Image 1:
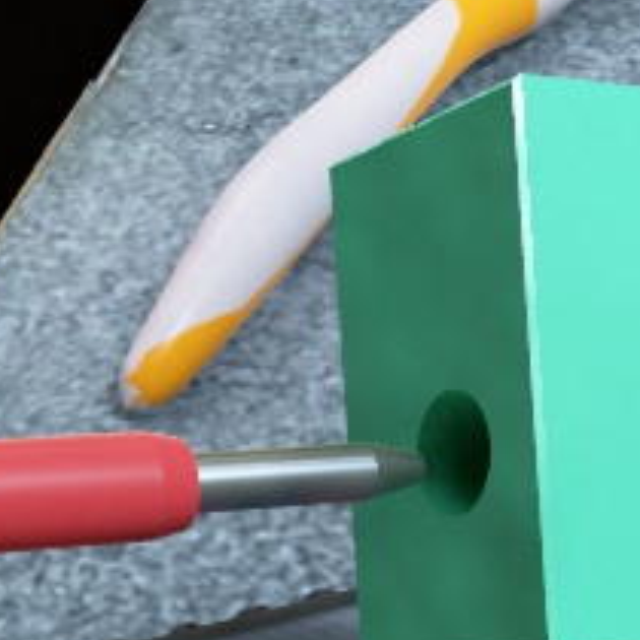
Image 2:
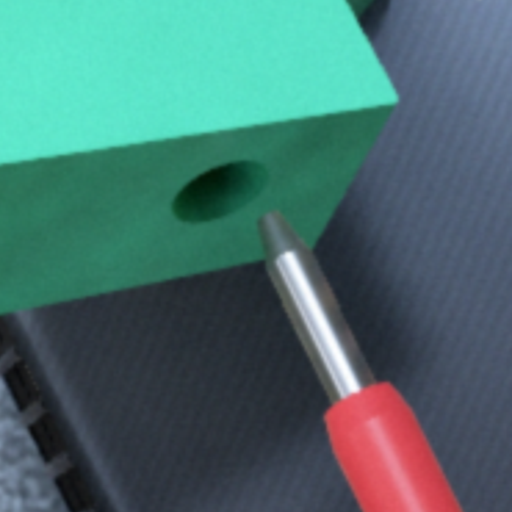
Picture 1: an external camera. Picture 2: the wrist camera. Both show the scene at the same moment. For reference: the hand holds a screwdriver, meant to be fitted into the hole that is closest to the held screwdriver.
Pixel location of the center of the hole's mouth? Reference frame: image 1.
(452, 453)

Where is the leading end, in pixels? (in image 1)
(418, 468)

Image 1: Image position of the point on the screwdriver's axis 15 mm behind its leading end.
(204, 482)

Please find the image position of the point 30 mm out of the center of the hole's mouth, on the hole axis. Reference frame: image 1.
(33, 452)

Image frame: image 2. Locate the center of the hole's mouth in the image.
(220, 192)

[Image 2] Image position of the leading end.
(267, 217)

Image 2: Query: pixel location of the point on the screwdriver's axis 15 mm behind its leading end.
(349, 383)

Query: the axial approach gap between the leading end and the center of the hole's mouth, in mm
4.6

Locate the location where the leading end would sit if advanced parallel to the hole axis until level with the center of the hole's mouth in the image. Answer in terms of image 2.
(244, 170)

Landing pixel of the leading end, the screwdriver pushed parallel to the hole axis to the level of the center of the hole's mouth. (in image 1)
(478, 468)

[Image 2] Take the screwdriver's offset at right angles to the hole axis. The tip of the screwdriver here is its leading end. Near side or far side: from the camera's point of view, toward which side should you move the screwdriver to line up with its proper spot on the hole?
Far side

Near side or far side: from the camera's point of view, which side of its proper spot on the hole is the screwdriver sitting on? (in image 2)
Near side

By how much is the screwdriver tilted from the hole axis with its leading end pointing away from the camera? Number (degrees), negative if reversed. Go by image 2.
-5.2

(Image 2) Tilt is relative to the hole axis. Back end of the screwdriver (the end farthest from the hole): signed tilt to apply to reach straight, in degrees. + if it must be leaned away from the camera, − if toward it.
-5.2°
